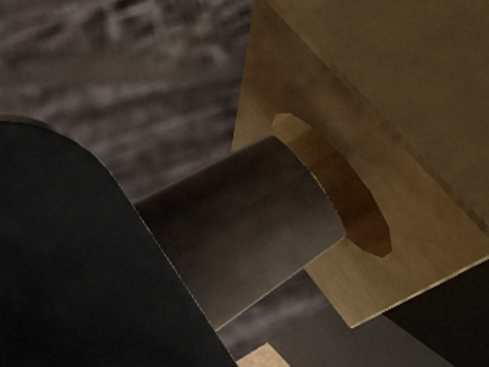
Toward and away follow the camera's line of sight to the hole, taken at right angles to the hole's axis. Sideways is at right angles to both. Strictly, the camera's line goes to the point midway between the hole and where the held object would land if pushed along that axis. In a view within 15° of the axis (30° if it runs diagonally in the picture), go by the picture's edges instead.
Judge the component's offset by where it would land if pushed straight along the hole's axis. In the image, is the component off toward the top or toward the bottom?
Top
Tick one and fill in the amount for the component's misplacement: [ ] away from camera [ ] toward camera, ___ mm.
Toward camera, 7.5 mm
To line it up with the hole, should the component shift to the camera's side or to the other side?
the other side
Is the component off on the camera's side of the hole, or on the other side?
the camera's side
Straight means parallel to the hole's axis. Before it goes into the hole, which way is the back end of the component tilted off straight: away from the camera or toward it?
The back end is tilted 6° away from the camera.
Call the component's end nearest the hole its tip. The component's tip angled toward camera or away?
toward
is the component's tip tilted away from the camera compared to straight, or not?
no
